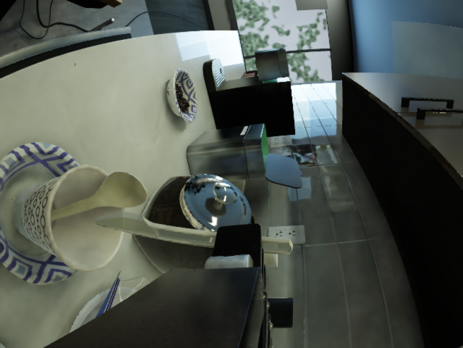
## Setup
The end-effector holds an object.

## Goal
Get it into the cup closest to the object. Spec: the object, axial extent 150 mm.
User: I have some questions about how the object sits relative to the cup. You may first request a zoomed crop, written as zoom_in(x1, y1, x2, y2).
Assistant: zoom_in(10, 150, 180, 320)
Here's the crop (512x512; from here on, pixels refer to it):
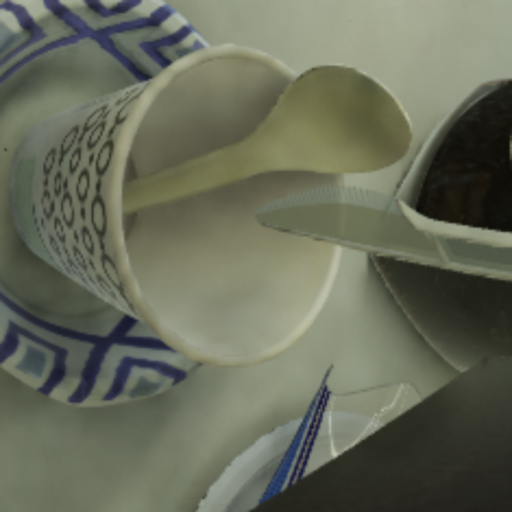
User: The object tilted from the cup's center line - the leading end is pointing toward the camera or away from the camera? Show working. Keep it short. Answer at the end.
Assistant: Leading end at (254,216)
50 mm back along its center line: (380,245)
If it were straight, that would be at (395,224)
The difference has a component of 13.0 px toward the camera
At about 2.62 px/mm, that's 13.0 / 2.62 = 5.0 mm
Its tail end leans asin(5.0 / 50) = 6° that way, so its leading end points away from the camera
Answer: Away
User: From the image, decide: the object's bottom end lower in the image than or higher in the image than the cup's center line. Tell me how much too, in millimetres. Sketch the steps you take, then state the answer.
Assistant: Leading end at (254,216), cup at (246,209)
Gap along the axis ≈ 3.2 mm
Pushed straight in, it lands at (247,216)
Its miss has a component of 6.9 px down in the image
Scale that way ≈ 3.67 px/mm
Offset = 6.9 / 3.67 = 1.9 mm
Answer: 1.9 mm lower
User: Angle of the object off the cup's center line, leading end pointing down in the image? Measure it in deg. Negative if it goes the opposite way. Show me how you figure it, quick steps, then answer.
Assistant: Leading end at (254,216)
50 mm back along its center line: (380,245)
If it were straight, that would be at (395,224)
The difference has a component of 20.7 px down in the image
At about 4.39 px/mm, that's 20.7 / 4.39 = 4.7 mm
Its tail end leans asin(4.7 / 50) = 5° that way, so its leading end points up in the image
Answer: -5
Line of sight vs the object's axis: 36°
